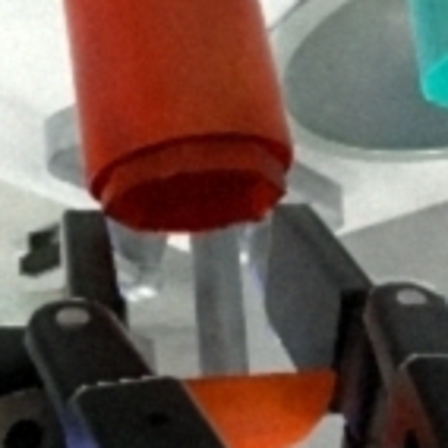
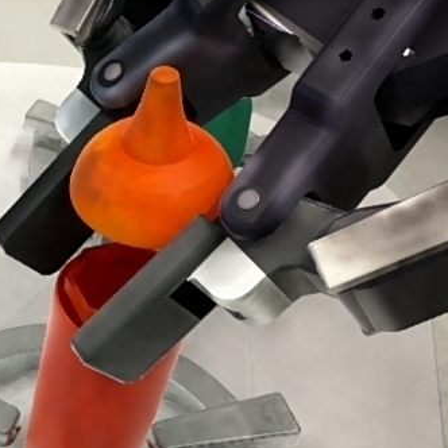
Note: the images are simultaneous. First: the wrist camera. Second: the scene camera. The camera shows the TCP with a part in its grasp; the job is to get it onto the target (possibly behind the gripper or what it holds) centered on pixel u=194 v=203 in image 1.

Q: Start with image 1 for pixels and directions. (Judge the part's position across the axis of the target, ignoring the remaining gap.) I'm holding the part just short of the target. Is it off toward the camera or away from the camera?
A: It's off away from the camera.
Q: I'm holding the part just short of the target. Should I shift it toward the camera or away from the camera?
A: I should shift it toward the camera.
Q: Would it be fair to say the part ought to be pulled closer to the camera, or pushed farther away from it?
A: pulled
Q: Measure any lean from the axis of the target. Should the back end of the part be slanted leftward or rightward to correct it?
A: It should be slanted rightward.
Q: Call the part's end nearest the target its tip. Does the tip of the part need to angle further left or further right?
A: Further left
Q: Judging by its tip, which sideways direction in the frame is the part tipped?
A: Right
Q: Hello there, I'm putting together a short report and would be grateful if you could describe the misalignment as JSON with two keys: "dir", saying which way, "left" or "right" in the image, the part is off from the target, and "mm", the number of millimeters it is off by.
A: {"dir": "right", "mm": 1.7}
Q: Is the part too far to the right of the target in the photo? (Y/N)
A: Y
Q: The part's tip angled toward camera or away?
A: toward
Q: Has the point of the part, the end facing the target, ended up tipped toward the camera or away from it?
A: Toward the camera
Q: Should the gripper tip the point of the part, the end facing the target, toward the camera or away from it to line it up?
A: Away from it
